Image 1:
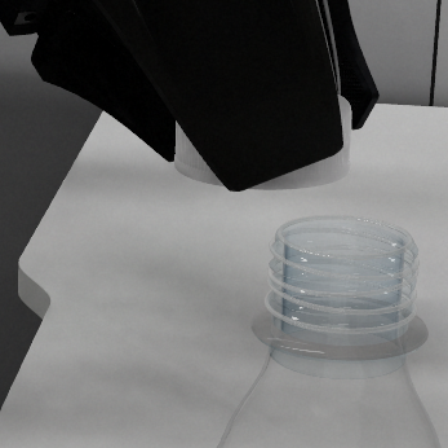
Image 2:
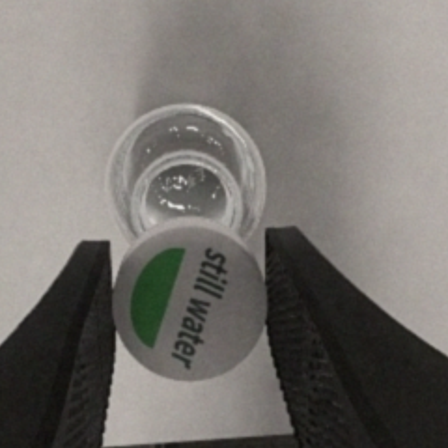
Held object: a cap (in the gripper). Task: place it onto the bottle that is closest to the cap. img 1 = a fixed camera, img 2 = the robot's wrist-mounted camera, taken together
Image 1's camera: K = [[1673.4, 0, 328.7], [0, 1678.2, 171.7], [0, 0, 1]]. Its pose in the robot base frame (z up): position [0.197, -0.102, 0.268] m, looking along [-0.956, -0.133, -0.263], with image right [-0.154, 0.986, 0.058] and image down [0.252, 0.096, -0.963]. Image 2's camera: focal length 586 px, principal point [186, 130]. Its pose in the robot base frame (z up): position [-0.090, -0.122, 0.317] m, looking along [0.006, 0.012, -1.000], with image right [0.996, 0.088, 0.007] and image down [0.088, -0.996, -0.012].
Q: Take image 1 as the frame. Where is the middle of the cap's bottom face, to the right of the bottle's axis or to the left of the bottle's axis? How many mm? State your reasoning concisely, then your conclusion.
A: Leading end at [262, 166], bottle at [345, 234]
Gap along the axis ≈ 11.6 mm
Pushed straight on, it lands at [259, 228]
Its miss has a component of 85.7 px to the left
Scale that way ≈ 5.57 px/mm
Offset = 85.7 / 5.57 = 15.4 mm
Answer: 15.4 mm left
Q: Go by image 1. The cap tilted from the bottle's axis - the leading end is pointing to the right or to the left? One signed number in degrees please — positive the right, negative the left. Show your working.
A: Leading end at [262, 166]
10 mm back along its center line: [264, 111]
If it were straight, that would be at [265, 111]
The difference has a component of 1.3 px to the left
At about 5.67 px/mm, that's 1.3 / 5.67 = 0.2 mm
Its tail end leans asin(0.2 / 10) = 1° that way, so its leading end points to the right
Answer: +1
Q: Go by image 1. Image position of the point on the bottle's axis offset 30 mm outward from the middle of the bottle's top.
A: [355, 70]
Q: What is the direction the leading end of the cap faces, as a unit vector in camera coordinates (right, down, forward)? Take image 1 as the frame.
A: [-0.03, 0.97, 0.26]
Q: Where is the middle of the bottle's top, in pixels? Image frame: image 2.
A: [186, 210]
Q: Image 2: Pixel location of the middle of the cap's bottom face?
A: [189, 288]
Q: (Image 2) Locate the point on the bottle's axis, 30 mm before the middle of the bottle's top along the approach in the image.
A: [188, 230]
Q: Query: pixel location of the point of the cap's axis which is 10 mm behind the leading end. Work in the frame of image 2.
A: [189, 302]
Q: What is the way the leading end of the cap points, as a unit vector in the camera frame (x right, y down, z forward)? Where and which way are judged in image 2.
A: [0.00, -0.01, 1.00]
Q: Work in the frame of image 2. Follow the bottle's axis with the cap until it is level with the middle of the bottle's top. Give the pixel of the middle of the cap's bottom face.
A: [188, 275]
